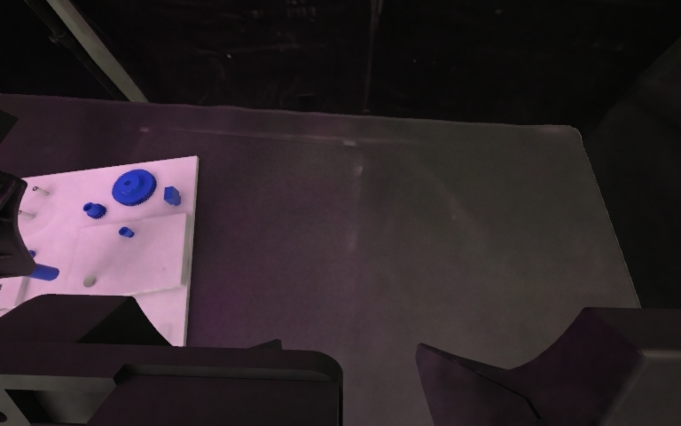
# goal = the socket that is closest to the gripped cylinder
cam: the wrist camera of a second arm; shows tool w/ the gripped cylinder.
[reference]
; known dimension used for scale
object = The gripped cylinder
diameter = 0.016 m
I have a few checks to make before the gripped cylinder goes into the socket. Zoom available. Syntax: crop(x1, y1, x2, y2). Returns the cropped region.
crop(10, 230, 110, 330)
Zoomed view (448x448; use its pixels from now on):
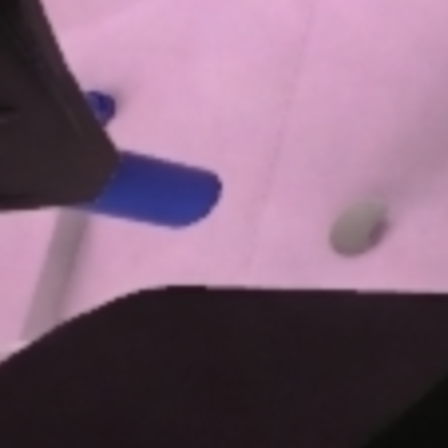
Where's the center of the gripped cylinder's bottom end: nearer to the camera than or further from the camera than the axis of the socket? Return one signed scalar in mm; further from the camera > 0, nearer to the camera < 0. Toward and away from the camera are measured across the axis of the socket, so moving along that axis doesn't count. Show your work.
Leading end at (189, 198), socket at (359, 226)
Gap along the axis ≈ 40.3 mm
Pushed straight in, it lands at (322, 225)
Its miss has a component of 34.4 px further from the camera
Scale that way ≈ 3.12 px/mm
Offset = 34.4 / 3.12 = 11.0 mm
So: 11.0
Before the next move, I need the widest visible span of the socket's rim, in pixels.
69 px
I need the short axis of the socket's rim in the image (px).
47 px
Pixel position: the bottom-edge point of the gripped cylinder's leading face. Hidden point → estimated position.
(171, 228)
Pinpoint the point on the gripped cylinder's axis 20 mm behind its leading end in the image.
(116, 183)
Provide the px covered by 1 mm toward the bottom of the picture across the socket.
3.8
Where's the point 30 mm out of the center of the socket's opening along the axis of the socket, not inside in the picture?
(266, 207)
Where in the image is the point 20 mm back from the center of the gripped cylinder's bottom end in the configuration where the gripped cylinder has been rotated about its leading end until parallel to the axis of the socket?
(112, 182)
